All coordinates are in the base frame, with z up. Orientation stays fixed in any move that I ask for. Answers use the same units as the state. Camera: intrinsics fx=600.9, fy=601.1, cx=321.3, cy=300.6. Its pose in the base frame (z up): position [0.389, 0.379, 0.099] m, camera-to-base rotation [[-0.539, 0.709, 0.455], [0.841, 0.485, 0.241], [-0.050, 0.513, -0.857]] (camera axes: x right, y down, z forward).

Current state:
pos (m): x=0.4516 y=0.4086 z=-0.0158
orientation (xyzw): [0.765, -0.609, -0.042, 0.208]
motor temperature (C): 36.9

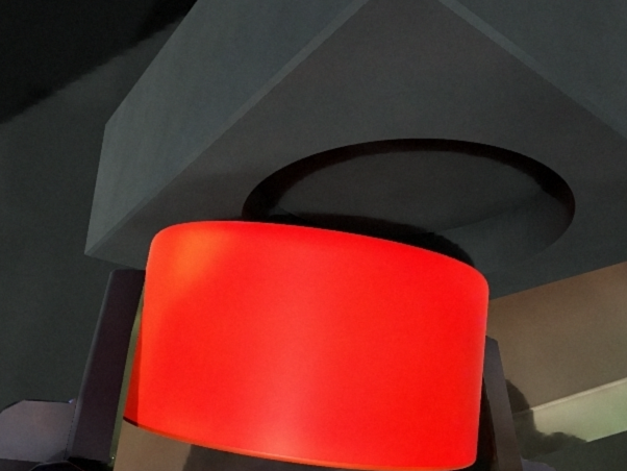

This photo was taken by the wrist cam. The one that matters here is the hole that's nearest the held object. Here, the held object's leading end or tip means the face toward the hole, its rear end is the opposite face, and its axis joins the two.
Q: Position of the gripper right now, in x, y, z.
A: x=0.4516 y=0.4086 z=-0.0158

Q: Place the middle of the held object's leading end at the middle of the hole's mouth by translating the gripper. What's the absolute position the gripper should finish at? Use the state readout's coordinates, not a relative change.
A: x=0.4402 y=0.4217 z=-0.0256
